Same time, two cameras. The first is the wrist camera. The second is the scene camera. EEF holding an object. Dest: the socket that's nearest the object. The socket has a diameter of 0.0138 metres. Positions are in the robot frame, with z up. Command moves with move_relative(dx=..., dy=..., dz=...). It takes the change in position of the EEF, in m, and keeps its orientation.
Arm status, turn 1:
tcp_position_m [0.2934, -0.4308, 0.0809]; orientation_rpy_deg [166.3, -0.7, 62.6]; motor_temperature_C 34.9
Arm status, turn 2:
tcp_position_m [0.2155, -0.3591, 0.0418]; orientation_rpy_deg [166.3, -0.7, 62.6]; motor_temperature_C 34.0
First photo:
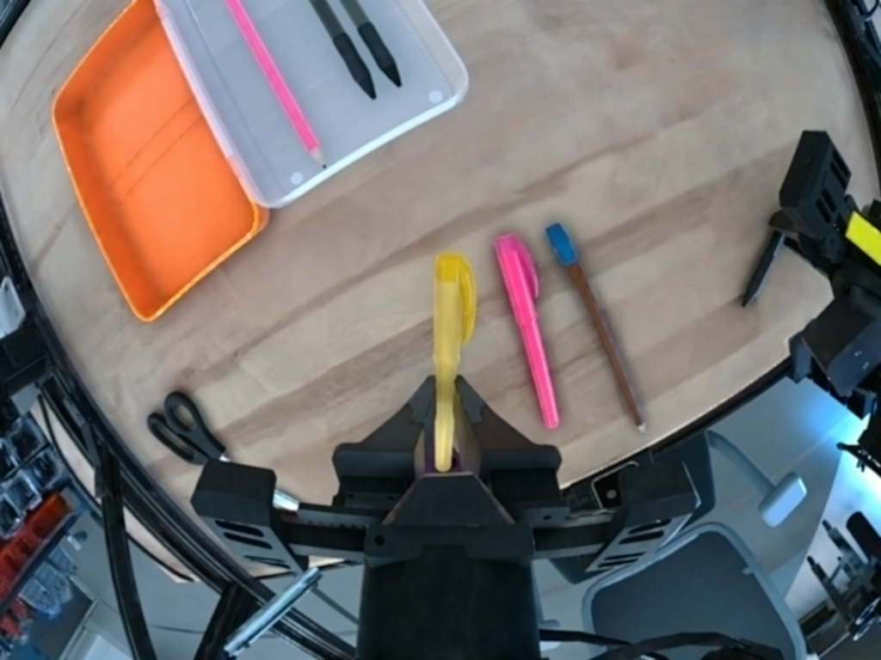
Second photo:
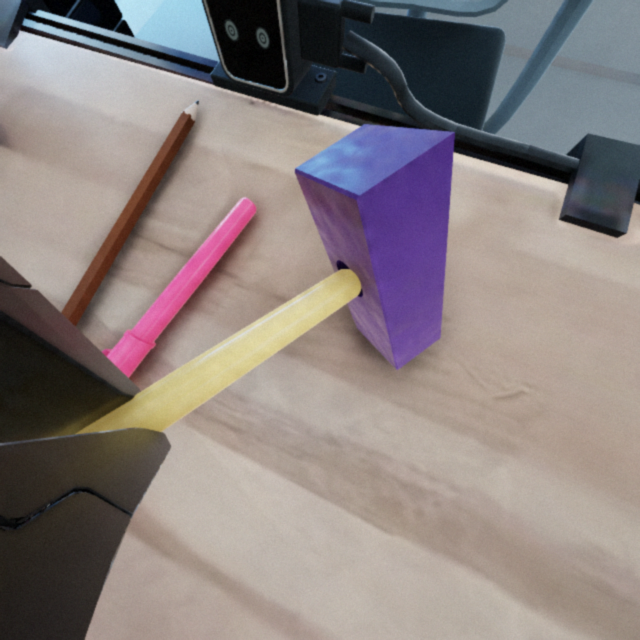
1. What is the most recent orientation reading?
[166.3, -0.7, 62.6]

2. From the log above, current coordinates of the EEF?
[0.2155, -0.3591, 0.0418]

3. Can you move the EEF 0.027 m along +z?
move_relative(dx=0.0000, dy=0.0000, dz=0.0270)

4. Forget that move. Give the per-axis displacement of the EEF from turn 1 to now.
[-0.0779, 0.0717, -0.0391]
